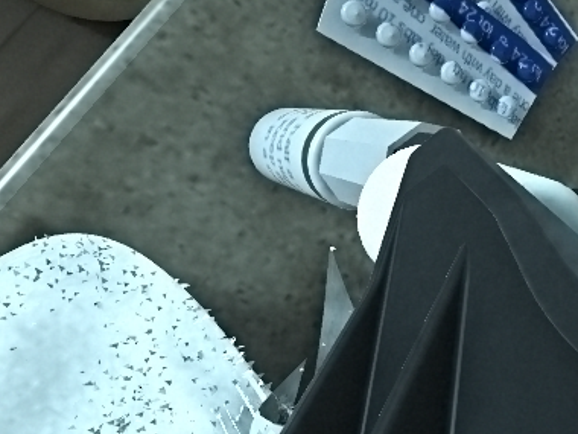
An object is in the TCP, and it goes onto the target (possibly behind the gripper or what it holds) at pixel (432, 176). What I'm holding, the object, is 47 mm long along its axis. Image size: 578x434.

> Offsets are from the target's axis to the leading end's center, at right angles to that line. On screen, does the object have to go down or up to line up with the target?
Up
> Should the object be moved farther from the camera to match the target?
Yes
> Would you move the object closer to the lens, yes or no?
No
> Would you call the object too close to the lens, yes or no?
Yes
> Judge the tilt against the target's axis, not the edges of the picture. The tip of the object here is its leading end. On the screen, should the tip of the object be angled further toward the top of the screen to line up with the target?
No
